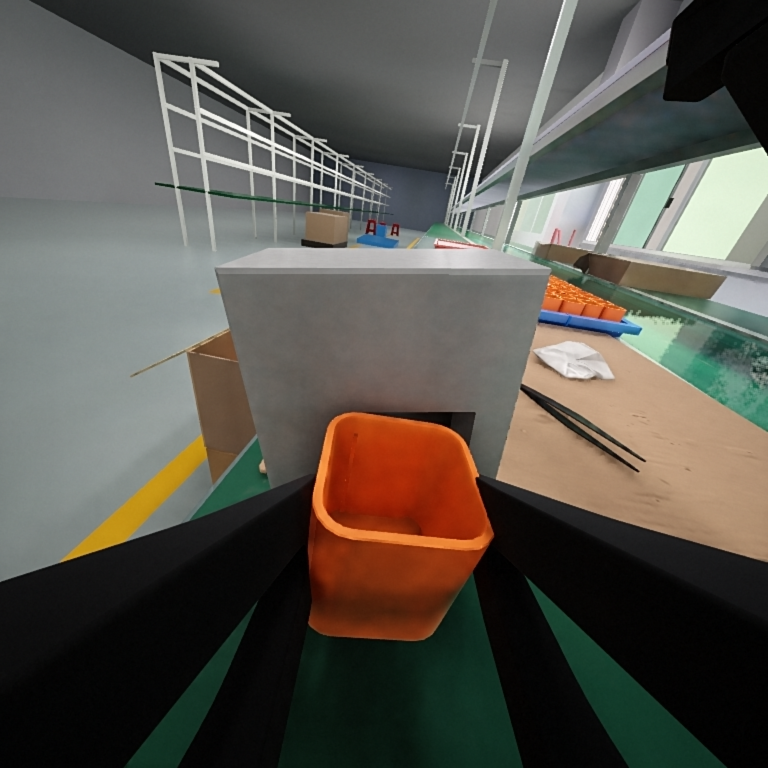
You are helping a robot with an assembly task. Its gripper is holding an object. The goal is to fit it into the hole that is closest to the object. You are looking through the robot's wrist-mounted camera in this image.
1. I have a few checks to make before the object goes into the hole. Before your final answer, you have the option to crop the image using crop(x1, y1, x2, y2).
crop(190, 320, 570, 700)
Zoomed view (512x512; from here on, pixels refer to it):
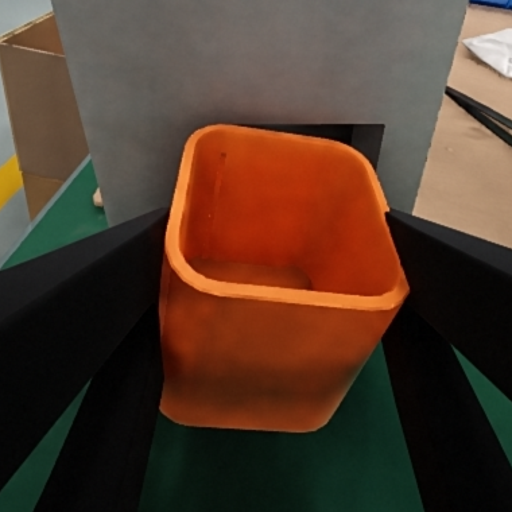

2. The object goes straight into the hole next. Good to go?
No. Twist the object 11° counterclockwise, as seen from its rear end. Move the object 6.4 mm right and 1.7 mm farther from the camera. Then guide it straight in.

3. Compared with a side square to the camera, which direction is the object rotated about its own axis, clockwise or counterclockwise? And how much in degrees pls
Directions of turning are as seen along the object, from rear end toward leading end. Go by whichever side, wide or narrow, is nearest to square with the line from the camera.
clockwise, 13°

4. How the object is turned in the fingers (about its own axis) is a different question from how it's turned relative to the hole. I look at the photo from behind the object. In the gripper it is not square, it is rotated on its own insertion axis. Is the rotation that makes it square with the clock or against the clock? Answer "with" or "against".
against

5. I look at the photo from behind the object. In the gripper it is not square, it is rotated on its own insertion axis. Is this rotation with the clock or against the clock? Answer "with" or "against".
with
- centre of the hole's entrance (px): (292, 196)
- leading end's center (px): (261, 200)
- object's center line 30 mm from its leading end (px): (266, 362)
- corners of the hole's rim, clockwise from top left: (207, 124), (385, 123), (360, 253), (216, 255)
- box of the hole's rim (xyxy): [207, 123, 385, 255]
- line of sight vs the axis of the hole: 45°
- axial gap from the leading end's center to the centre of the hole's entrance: 2.3 mm
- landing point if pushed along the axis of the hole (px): (261, 192)
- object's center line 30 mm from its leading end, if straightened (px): (265, 363)
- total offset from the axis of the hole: 6.6 mm
